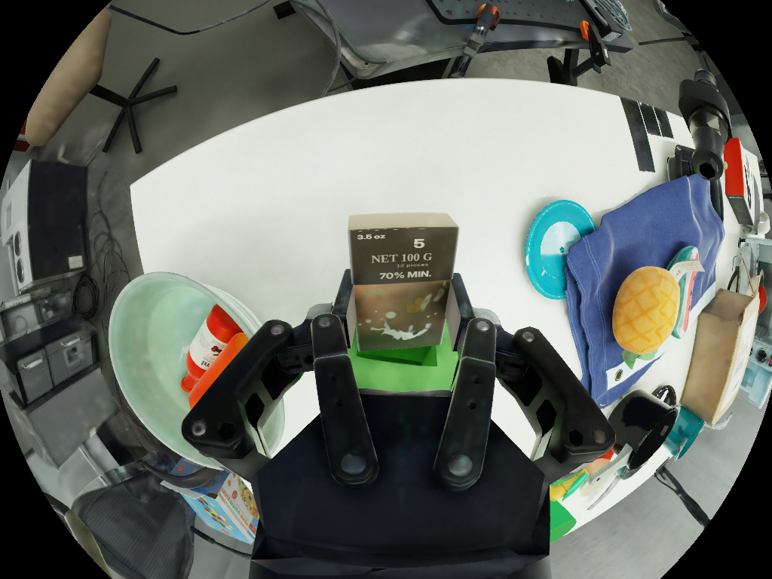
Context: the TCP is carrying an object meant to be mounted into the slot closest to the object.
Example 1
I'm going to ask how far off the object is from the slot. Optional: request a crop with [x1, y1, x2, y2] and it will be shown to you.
[290, 190, 520, 420]
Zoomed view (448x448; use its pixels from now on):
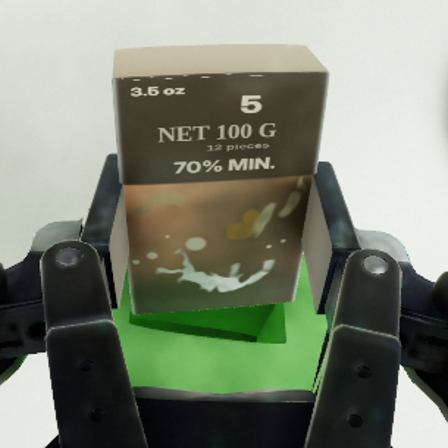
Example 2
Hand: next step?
Tilt the object's rear end 13° to the right and 5° nearer to the camera, pivoting on its leading end. Twist it 8° clockwise, as seen from its rear end. Shift the object 2.4 mm to the right and 1.1 mm nearer to the camera. Then push it straight in.
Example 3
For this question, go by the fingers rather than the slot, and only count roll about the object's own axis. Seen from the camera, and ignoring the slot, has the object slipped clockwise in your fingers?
No
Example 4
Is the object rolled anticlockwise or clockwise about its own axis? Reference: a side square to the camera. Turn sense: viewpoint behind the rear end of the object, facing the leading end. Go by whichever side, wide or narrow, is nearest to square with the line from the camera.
anticlockwise
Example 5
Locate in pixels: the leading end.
(210, 286)
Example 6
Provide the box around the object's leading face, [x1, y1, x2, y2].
[130, 258, 294, 316]
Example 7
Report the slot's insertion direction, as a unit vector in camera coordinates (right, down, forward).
[-0.19, 0.70, 0.69]
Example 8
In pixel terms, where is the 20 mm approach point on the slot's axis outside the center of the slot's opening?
(225, 270)
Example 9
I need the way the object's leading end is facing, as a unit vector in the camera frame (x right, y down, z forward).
[0.00, 0.82, 0.58]
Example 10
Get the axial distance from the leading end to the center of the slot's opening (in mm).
8.9 mm
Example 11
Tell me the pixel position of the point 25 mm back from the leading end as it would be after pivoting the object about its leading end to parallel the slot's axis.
(230, 234)
